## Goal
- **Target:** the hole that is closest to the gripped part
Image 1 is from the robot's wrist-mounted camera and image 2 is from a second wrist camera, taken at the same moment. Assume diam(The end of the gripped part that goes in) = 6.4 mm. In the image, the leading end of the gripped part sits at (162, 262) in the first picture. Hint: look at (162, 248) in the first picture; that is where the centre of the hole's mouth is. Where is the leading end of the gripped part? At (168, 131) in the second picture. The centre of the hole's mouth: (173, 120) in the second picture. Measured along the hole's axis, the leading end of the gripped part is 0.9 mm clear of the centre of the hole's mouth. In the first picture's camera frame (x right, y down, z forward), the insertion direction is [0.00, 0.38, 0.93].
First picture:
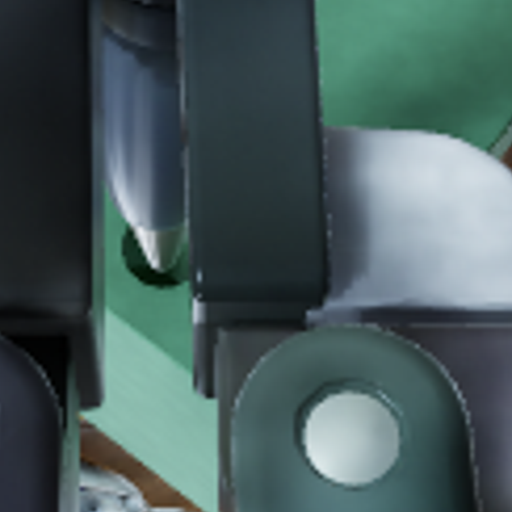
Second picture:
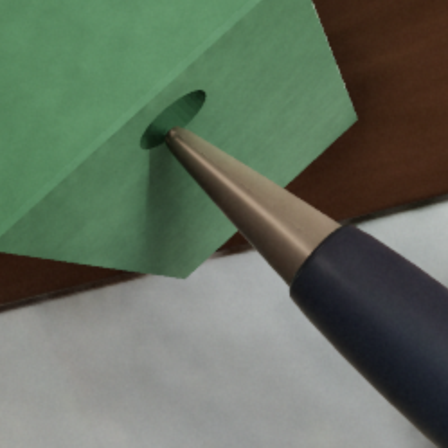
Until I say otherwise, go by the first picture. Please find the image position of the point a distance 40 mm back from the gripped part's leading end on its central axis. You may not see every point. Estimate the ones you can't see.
(162, 68)
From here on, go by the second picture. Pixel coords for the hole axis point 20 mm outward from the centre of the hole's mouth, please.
(331, 290)
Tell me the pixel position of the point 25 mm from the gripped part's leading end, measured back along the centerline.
(392, 327)
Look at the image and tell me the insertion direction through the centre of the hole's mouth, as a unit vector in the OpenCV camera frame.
[-0.69, -0.72, 0.11]
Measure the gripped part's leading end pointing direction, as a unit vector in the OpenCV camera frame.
[-0.76, -0.64, 0.13]
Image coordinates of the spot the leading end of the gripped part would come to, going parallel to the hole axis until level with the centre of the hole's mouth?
(161, 123)
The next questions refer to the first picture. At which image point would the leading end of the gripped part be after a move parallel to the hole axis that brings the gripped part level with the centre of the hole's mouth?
(161, 266)
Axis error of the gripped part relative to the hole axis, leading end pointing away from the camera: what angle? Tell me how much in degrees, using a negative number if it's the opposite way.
-1
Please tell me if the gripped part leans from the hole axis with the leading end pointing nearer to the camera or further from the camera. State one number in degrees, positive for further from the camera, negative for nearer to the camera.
-1
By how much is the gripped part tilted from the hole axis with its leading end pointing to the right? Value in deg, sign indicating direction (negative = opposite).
6
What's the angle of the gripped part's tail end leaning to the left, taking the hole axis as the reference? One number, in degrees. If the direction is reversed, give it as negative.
6
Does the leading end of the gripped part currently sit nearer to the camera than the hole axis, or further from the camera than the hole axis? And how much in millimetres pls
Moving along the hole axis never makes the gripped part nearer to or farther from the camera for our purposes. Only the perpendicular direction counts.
Nearer, 2 mm
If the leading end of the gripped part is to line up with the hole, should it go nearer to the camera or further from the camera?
Further
